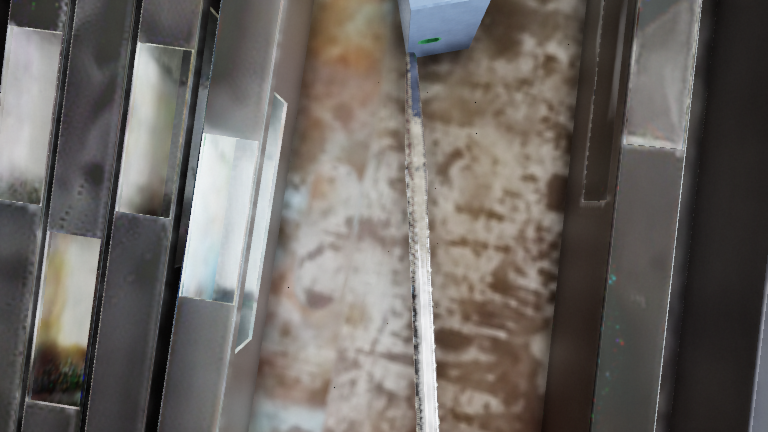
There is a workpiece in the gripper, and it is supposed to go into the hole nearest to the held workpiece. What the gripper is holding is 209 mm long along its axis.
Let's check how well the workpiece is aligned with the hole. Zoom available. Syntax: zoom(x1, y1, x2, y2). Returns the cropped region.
zoom(350, 20, 460, 130)
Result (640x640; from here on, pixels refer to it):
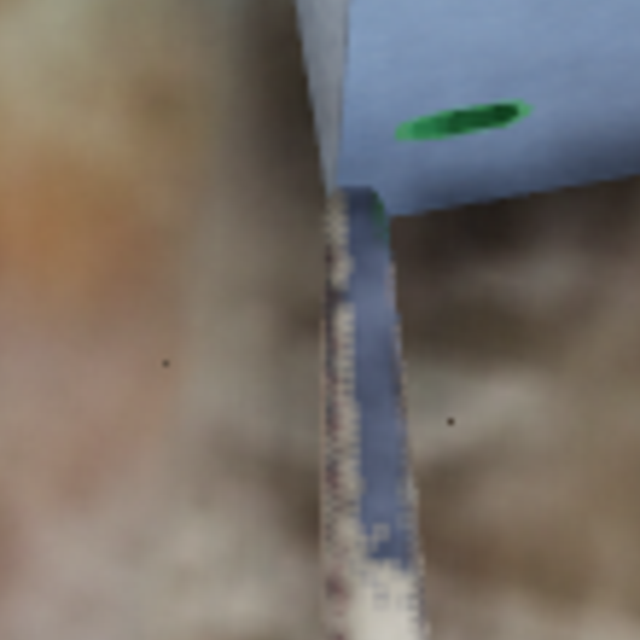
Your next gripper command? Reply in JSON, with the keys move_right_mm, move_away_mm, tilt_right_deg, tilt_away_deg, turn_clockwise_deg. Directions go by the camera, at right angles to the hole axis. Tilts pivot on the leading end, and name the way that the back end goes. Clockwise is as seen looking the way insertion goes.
{"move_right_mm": 7.0, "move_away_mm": -1.3, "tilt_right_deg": 5, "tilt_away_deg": 21, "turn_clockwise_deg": 0}
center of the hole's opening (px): [464, 121]
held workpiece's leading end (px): [354, 191]
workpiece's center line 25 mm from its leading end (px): [371, 557]
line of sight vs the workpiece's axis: 51 degrees
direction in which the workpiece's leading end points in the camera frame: [-0.02, -0.94, 0.34]
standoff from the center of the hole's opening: 2 mm
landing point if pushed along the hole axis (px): [348, 153]
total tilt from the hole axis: 22 degrees
